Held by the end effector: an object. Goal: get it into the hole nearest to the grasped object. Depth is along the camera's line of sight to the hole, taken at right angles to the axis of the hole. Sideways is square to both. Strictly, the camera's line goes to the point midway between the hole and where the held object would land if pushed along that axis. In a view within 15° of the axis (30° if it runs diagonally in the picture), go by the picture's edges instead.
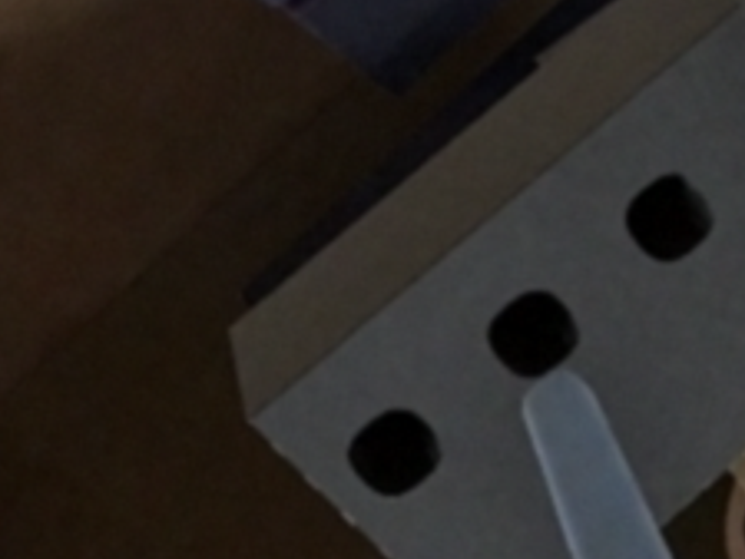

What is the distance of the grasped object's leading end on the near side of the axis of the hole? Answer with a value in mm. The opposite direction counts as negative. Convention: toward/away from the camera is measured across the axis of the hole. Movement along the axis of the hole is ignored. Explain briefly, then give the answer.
Leading end at (556, 398), hole at (533, 334)
Gap along the axis ≈ 24.1 mm
Pushed straight in, it lands at (499, 302)
Its miss has a component of 45.2 px to the near side
Scale that way ≈ 11.19 px/mm
Offset = 45.2 / 11.19 = 4.0 mm
So: 4.0
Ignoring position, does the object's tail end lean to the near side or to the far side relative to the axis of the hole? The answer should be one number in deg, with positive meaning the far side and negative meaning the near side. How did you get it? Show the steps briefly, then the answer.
Leading end at (556, 398)
10 mm back along its center line: (581, 458)
If it were straight, that would be at (585, 447)
The difference has a component of 7.8 px to the far side
At about 13.18 px/mm, that's 7.8 / 13.18 = 0.6 mm
Its tail end leans asin(0.6 / 10) = 3° that way, so its leading end points to the near side
So: 3
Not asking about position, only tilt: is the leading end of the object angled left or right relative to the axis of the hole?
right
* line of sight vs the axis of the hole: 21°
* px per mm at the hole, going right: 12.0
